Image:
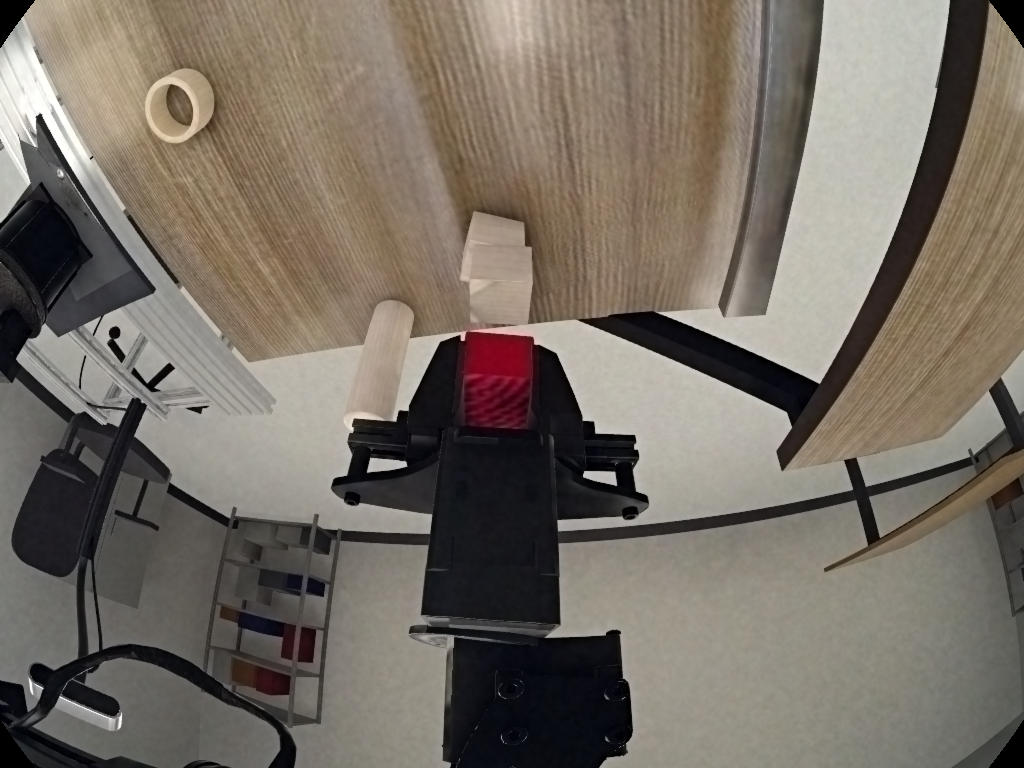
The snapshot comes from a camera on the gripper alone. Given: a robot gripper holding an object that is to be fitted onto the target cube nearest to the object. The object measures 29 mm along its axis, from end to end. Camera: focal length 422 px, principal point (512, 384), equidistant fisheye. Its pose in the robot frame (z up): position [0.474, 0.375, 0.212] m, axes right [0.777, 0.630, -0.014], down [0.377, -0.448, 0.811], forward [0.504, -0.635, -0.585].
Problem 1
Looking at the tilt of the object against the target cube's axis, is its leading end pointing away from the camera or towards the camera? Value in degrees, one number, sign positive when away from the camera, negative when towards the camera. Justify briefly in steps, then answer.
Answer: If it were straight, the object would be seen about 51° from end-on
It's seen about 34° from end-on
Its back end leans 51 - 34 = 17° towards the camera, so its leading end points away from the camera
=> 17
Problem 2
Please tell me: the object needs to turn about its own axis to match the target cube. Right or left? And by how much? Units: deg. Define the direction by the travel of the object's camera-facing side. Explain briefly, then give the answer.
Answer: Across its leading end, its midline runs from (464, 359) to (530, 364)
Matched to the target cube, that would run from (464, 361) to (530, 363)
So it's rolled about 2° right
=> 2° left
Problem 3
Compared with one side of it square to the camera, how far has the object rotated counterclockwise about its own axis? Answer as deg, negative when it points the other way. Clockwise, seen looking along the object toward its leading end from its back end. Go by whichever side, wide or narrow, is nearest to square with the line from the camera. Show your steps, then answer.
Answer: Across its leading end, its midline runs from (464, 359) to (530, 364)
Square to the camera, that would run from (464, 361) to (530, 363)
So it's rolled about 3° clockwise
=> -3
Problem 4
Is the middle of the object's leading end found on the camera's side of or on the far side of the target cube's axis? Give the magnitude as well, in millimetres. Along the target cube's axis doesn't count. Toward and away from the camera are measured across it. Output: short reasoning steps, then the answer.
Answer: Leading end at (497, 362), target cube at (499, 303)
Gap along the axis ≈ 36.8 mm
Pushed straight on, it lands at (500, 303)
Its miss has a component of 0.2 px towards the camera
Scale that way ≈ 1.48 px/mm
Offset = 0.2 / 1.48 = 0.1 mm
=> 0.1 mm to the camera's side
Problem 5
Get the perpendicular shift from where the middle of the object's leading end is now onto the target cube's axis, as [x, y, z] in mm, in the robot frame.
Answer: [0.0, -0.1, 0.0]
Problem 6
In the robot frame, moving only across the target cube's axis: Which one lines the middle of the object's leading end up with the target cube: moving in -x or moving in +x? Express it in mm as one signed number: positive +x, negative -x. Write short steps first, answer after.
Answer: Move right ≈ 0.0 mm, along [0.81, 0.59, 0.00]
Move away from the camera ≈ 0.1 mm, along [0.59, -0.81, 0.00]
x: 0.0 × 0.81 + 0.1 × 0.59 = 0.1 mm
=> 0.1
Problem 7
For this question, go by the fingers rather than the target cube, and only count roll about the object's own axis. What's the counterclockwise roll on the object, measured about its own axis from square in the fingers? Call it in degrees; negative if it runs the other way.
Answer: -1
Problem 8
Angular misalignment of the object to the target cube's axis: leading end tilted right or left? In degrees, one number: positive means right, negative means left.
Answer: 0
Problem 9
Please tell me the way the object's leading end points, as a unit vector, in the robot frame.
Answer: [0.18, -0.25, -0.95]
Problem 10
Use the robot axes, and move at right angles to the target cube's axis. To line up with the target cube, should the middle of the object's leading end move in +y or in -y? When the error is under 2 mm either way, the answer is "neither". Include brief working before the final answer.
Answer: Move right ≈ 0.0 mm, along [0.81, 0.59, 0.00]
Move away from the camera ≈ 0.1 mm, along [0.59, -0.81, 0.00]
y: 0.0 × 0.59 + 0.1 × -0.81 = -0.1 mm
=> neither
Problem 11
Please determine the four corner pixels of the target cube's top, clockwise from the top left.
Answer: (468, 279), (533, 282), (528, 326), (469, 323)
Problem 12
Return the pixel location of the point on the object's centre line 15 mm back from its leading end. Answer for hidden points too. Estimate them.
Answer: (496, 383)
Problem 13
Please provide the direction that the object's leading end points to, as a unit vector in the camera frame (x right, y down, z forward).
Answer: [-0.01, -0.60, 0.80]
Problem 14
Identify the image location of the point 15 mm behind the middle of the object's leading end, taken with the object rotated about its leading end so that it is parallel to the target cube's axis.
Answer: (496, 390)
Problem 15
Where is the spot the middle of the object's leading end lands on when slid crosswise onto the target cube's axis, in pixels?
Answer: (497, 362)
